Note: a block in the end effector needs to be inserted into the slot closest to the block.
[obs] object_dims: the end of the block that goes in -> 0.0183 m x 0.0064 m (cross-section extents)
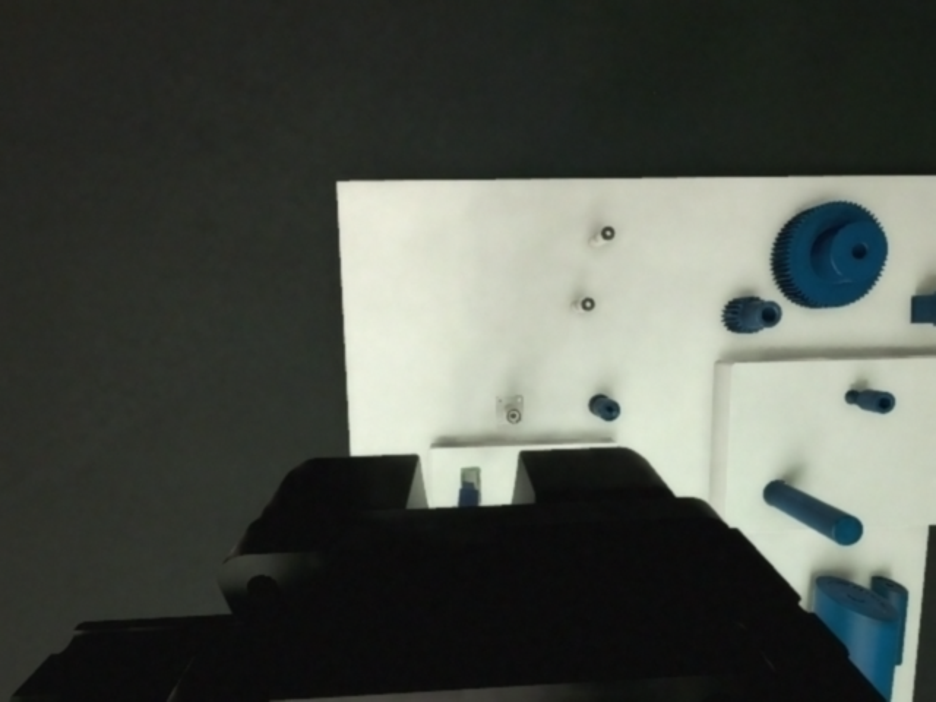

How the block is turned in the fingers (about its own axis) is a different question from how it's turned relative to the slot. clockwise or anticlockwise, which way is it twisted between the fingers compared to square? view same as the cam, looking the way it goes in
clockwise
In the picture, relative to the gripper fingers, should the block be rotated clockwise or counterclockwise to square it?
It should be rotated counterclockwise.
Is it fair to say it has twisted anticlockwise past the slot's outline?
No
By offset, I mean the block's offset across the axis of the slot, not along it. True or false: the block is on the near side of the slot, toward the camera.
True
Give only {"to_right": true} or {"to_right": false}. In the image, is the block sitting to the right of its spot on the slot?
{"to_right": false}
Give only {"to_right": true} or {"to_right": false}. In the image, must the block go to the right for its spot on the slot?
{"to_right": true}
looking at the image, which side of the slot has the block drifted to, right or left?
left
